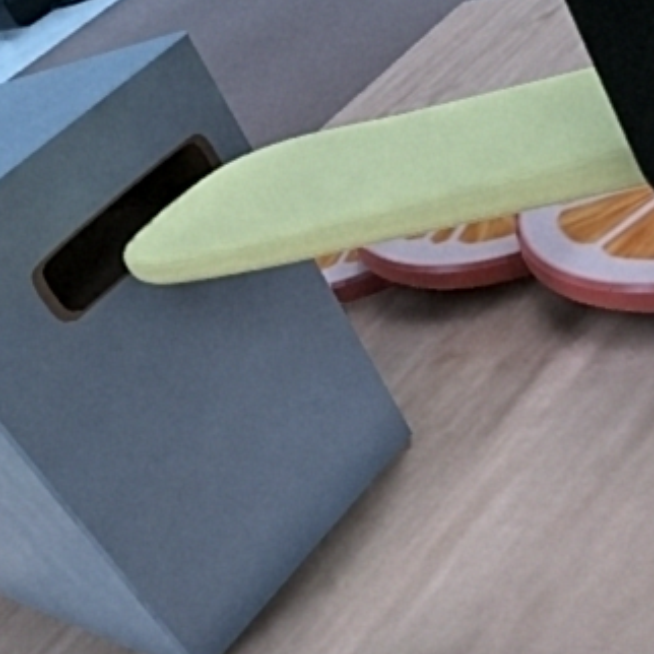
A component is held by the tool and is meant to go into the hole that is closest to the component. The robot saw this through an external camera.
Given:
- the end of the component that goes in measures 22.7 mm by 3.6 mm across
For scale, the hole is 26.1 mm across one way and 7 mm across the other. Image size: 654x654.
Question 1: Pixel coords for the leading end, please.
(167, 222)

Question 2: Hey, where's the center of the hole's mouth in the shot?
(134, 225)

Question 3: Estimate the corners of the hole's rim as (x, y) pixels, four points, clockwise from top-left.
(34, 268), (193, 135), (223, 186), (72, 320)

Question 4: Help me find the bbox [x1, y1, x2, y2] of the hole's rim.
[34, 135, 223, 320]

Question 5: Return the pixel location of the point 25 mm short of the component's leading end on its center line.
(306, 188)

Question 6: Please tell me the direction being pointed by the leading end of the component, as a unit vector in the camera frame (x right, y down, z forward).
[-0.66, -0.04, 0.75]

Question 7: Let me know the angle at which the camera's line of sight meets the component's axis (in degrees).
32°

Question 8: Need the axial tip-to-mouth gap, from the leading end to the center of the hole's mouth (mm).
6.9 mm

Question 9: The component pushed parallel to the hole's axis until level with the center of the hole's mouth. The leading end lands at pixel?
(134, 225)

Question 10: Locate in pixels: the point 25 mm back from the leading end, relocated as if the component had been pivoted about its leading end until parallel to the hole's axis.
(315, 211)

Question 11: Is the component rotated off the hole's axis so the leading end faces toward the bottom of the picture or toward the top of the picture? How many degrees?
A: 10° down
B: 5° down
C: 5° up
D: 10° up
B

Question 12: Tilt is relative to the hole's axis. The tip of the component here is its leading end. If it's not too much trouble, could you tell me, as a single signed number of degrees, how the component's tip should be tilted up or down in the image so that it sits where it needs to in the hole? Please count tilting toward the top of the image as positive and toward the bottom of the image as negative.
+5°

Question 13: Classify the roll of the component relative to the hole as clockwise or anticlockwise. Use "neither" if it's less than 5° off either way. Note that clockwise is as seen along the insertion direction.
neither

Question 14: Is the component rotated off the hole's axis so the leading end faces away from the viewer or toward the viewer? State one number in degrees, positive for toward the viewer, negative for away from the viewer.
-2

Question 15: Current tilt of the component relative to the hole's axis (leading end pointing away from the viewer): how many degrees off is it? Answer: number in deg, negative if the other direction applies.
2
